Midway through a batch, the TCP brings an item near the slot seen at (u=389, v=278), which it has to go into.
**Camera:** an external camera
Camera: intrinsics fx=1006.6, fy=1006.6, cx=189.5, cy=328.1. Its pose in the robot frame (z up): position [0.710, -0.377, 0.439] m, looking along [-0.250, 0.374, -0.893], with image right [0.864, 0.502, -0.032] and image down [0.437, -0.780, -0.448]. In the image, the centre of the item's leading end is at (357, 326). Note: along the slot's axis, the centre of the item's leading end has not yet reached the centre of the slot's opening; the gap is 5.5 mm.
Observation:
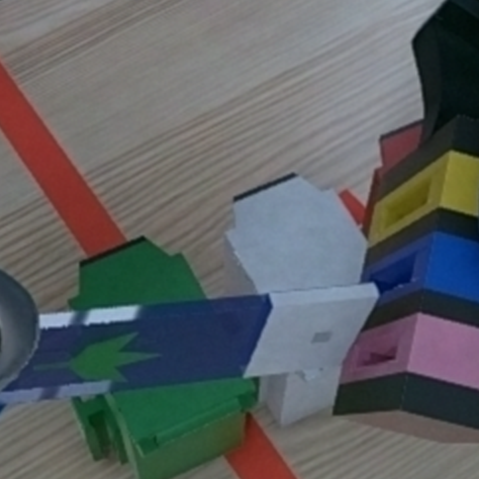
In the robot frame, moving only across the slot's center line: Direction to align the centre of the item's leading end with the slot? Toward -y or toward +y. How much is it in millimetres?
11.6 mm +y
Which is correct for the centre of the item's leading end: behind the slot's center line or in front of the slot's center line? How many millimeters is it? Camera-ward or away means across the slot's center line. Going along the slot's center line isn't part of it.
5.3 mm in front
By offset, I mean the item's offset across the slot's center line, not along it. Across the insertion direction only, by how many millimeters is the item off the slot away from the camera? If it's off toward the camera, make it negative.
-5.3 mm
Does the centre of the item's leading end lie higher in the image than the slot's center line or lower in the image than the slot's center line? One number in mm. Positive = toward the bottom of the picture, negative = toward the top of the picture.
11.2
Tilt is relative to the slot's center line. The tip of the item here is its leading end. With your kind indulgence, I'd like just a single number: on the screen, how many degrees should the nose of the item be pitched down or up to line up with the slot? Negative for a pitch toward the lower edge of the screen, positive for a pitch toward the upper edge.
-18°
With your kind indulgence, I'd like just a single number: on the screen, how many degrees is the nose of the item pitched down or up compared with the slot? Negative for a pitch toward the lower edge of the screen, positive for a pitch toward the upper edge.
+18°
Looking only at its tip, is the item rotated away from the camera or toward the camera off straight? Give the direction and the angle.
Away from the camera, 11°
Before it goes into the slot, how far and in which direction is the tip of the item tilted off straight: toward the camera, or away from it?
11° away from the camera
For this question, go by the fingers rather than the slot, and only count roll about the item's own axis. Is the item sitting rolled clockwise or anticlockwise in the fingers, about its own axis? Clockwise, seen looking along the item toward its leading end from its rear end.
anticlockwise
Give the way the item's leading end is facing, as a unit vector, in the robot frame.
[0.72, 0.66, -0.23]
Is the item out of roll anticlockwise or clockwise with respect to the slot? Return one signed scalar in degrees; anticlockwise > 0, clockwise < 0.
28
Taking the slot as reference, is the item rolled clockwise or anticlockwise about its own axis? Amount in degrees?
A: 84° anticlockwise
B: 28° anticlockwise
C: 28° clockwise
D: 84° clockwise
B
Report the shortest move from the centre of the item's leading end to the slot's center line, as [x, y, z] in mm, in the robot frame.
[-4.1, 11.6, 1.0]
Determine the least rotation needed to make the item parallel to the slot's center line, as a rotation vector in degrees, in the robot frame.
[-5, -2, -21]
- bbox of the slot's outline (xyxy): [366, 256, 415, 297]
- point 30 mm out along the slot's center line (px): (251, 242)
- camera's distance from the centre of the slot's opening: 21.4 cm
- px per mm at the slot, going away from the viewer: 1.4
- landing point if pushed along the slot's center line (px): (382, 332)
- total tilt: 21°
